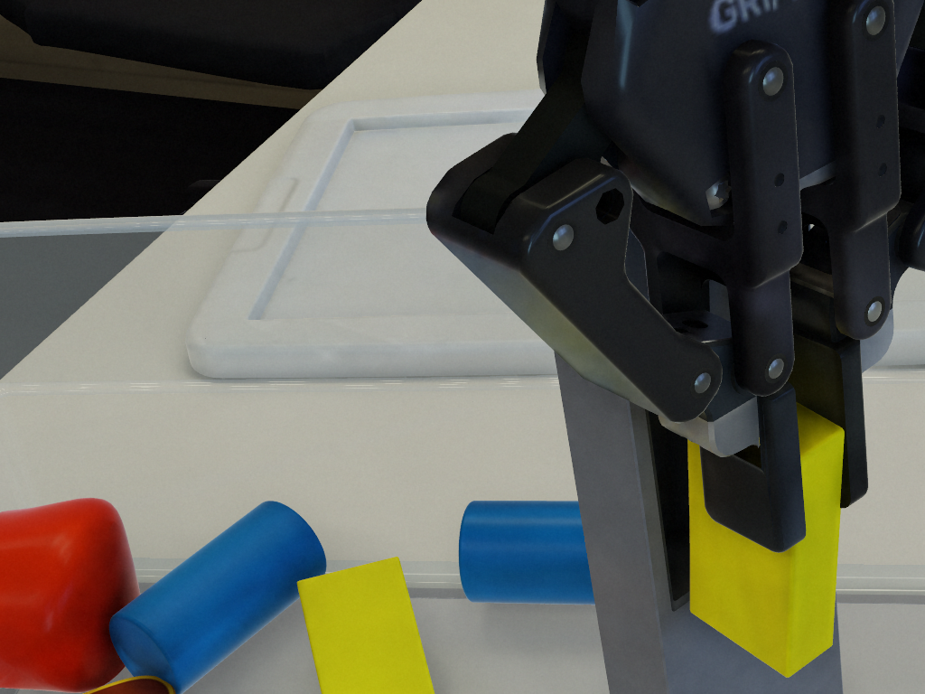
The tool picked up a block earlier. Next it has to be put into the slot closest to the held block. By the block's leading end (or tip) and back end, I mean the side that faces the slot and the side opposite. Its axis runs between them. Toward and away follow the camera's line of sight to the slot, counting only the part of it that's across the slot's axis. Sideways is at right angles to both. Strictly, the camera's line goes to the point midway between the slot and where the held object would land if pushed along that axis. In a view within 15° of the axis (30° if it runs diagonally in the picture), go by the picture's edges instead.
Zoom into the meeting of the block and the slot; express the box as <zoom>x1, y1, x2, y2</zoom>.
<zoom>475, 220, 925, 670</zoom>
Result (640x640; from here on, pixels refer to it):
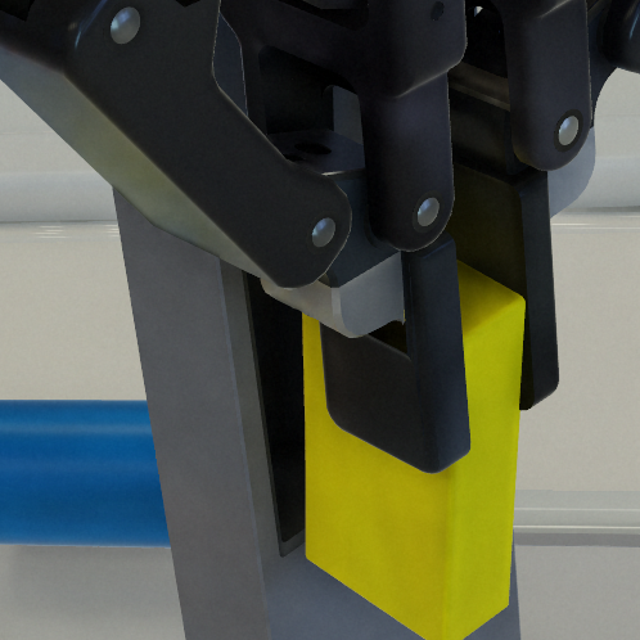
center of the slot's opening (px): [306, 353]
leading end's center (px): [335, 390]
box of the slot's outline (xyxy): [237, 149, 367, 544]
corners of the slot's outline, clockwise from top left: [237, 209], [332, 149], [367, 483], [282, 544]
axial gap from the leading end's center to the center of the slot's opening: 8.1 mm
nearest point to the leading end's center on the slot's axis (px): [344, 374]
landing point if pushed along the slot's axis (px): [297, 369]

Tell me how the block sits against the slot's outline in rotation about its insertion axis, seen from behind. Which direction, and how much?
Clockwise, 2 degrees

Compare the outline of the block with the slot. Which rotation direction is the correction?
Counterclockwise

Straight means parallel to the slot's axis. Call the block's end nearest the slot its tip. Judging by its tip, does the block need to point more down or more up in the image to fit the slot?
down

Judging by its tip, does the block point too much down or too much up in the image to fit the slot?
up

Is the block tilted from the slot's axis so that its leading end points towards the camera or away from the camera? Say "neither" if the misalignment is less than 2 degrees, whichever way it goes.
towards

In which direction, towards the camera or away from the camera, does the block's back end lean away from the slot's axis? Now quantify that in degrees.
away, 4 degrees
